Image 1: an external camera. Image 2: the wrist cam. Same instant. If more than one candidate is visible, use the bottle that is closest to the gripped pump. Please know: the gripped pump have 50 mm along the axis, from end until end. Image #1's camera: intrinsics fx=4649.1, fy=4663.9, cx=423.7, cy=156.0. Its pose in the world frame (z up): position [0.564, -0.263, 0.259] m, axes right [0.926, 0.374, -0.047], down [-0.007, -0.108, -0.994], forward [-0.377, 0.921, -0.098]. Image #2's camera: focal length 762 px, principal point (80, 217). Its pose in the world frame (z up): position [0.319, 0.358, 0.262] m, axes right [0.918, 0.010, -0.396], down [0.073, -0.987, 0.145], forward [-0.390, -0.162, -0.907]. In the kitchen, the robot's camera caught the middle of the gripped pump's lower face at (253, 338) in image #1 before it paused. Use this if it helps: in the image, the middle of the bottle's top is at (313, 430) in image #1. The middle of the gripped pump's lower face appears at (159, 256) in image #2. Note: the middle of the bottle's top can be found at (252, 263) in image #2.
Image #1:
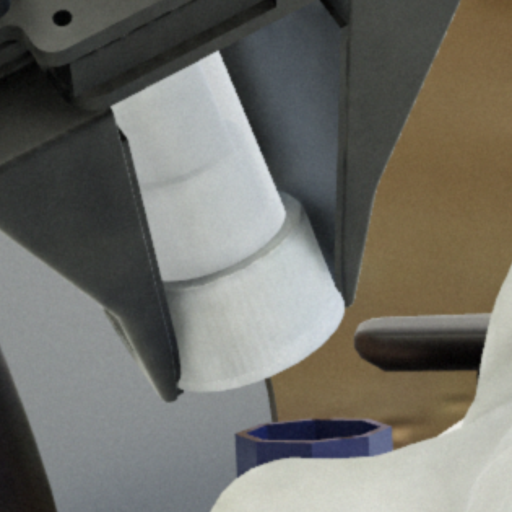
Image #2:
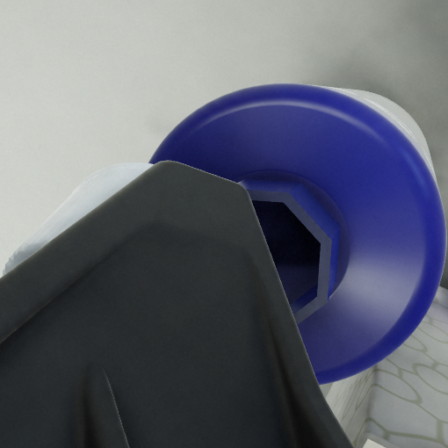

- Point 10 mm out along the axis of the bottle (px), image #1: (309, 360)
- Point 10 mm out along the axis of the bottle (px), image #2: (237, 279)
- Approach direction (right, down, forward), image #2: [0.40, -0.14, 0.91]
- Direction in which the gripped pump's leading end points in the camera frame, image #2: [0.50, -0.52, 0.69]
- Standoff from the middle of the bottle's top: 13 mm
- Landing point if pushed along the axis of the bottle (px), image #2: (186, 239)
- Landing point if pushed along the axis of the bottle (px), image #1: (258, 426)
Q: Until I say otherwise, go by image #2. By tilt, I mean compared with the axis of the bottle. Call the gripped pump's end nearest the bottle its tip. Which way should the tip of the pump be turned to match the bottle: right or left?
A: Left
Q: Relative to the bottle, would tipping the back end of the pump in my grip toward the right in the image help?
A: Yes
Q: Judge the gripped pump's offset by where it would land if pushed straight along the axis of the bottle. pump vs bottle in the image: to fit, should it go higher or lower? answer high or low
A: low
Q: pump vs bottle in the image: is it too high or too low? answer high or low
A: high
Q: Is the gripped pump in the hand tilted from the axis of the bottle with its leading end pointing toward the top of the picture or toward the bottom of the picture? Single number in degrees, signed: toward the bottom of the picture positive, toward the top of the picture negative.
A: -24
